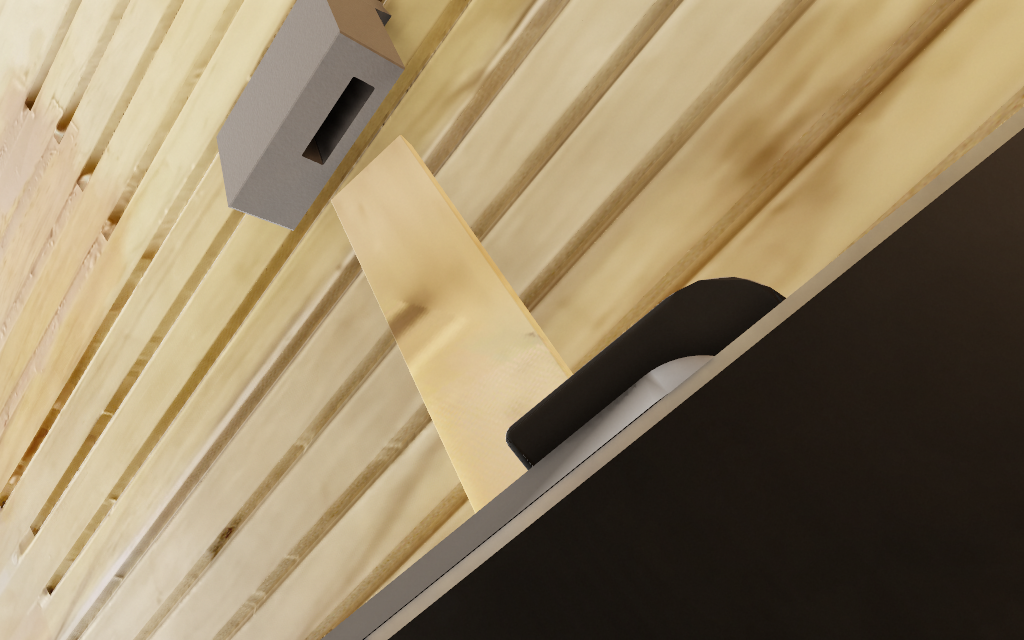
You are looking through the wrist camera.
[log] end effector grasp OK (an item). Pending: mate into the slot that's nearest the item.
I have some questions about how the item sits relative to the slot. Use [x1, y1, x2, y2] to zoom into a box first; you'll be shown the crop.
[240, 0, 670, 430]
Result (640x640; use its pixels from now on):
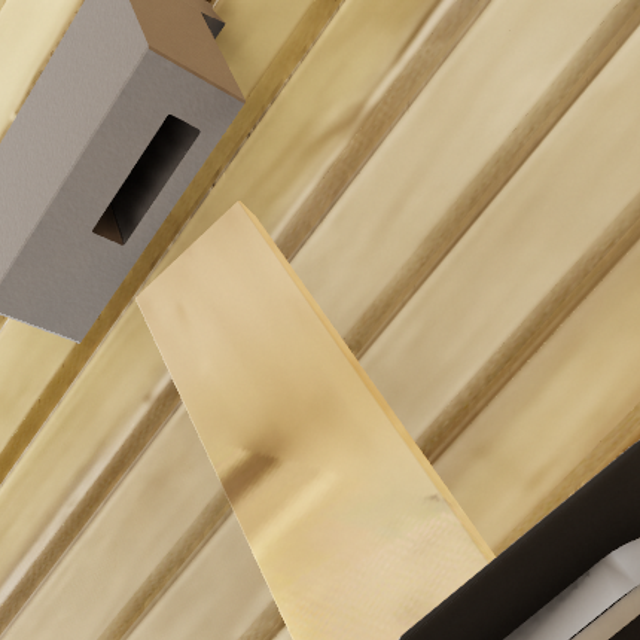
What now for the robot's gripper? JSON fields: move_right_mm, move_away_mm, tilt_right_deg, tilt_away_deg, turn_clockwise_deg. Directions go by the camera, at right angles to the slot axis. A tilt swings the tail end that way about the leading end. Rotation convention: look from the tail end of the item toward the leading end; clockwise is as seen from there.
{"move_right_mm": -4.2, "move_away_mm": -6.4, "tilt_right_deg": -4, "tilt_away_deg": 7, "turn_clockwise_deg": -15}
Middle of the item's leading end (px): [195, 257]
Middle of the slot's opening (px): [145, 182]
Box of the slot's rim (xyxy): [91, 113, 201, 246]
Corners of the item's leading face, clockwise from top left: [134, 298], [237, 197], [255, 215], [154, 314]
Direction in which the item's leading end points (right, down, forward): [-0.38, -0.58, 0.72]
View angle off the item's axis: 29°
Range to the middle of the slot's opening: 26.2 cm
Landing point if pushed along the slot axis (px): [173, 200]
